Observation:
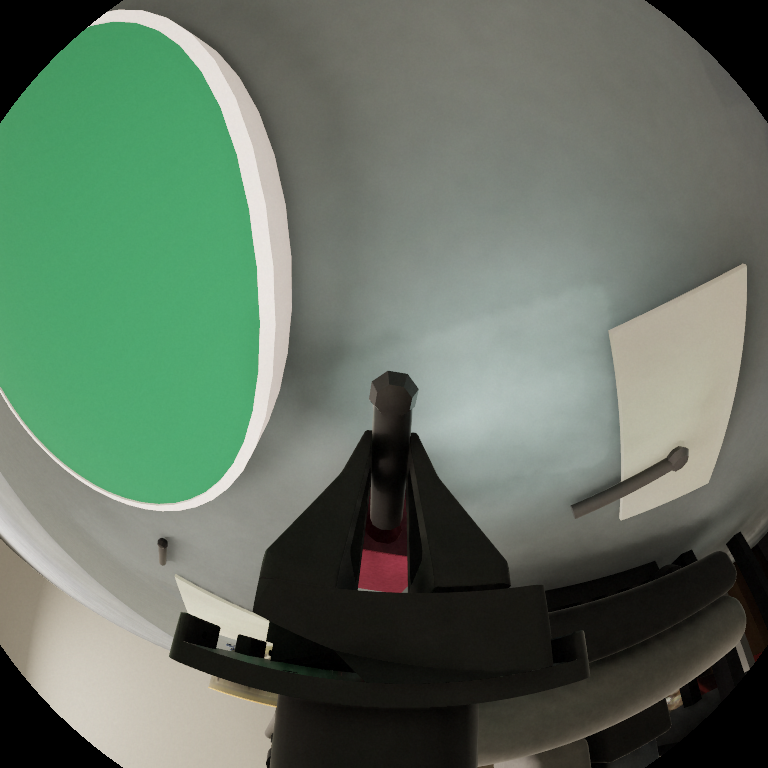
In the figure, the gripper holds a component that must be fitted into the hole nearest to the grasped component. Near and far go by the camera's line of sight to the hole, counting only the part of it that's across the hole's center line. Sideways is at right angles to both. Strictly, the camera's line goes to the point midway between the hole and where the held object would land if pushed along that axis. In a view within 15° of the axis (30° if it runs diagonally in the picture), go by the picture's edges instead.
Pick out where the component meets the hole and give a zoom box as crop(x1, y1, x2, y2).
crop(320, 420, 500, 600)
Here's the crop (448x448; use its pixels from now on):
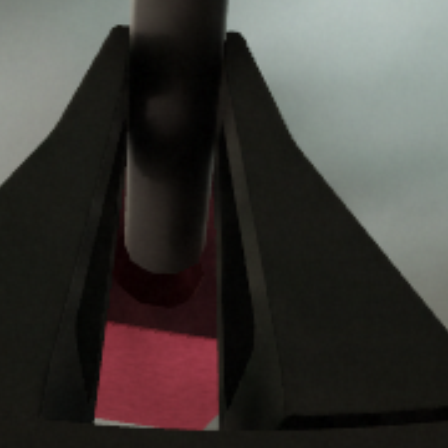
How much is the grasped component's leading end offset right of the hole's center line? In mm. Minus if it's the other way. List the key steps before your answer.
Leading end at (164, 246), hole at (157, 266)
Gap along the axis ≈ 8.4 mm
Pushed straight in, it lands at (153, 267)
Its miss has a component of 3.1 px left
Scale that way ≈ 4.78 px/mm
Offset = 3.1 / 4.78 = 0.6 mm
Final answer: -0.6
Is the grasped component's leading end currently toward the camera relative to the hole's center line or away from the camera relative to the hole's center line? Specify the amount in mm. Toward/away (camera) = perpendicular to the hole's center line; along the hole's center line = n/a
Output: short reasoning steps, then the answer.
Leading end at (164, 246), hole at (157, 266)
Gap along the axis ≈ 8.4 mm
Pushed straight in, it lands at (153, 267)
Its miss has a component of 2.7 px toward the camera
Scale that way ≈ 3.77 px/mm
Offset = 2.7 / 3.77 = 0.7 mm
Final answer: 0.7 mm toward
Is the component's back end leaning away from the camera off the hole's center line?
Yes
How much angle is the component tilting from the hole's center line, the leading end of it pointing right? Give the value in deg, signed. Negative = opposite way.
16
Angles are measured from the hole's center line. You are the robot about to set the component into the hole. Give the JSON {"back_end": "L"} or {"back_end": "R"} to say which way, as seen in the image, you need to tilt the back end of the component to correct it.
{"back_end": "R"}
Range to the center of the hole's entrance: 17.1 cm
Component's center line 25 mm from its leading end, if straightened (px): (205, 171)
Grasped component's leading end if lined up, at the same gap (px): (169, 245)
